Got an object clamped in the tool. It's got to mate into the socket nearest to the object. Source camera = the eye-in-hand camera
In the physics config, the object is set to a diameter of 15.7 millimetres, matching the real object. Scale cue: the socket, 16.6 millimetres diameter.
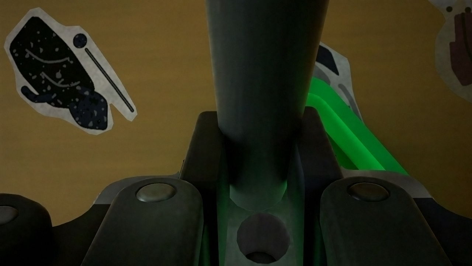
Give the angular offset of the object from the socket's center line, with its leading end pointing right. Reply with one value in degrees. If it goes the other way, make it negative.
0.1
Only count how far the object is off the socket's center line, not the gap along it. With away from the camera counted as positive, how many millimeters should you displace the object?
-1.6 mm
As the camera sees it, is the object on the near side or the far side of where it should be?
the far side
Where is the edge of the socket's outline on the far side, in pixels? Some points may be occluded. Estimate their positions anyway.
(265, 212)
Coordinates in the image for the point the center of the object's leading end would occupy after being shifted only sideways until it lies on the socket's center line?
(269, 190)
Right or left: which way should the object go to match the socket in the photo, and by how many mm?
Right, 3.7 mm
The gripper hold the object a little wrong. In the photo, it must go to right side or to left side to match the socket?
Right side
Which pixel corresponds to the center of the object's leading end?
(255, 183)
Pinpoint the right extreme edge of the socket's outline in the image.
(290, 240)
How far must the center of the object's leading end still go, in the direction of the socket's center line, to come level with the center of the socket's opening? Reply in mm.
32.0 mm
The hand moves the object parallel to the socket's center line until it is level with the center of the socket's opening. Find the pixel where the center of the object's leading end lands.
(252, 231)
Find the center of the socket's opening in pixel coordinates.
(263, 237)
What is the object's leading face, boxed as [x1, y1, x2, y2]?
[225, 156, 285, 212]
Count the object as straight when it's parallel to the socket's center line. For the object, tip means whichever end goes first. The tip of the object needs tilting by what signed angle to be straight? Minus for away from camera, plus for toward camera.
+8.1°
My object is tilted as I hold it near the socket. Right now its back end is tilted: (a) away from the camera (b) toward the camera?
b
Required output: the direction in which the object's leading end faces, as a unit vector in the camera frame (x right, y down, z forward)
[0.02, 0.44, 0.90]
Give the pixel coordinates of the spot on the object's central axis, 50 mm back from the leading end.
(261, 81)
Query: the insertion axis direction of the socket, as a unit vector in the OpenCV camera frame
[0.00, 0.56, 0.83]
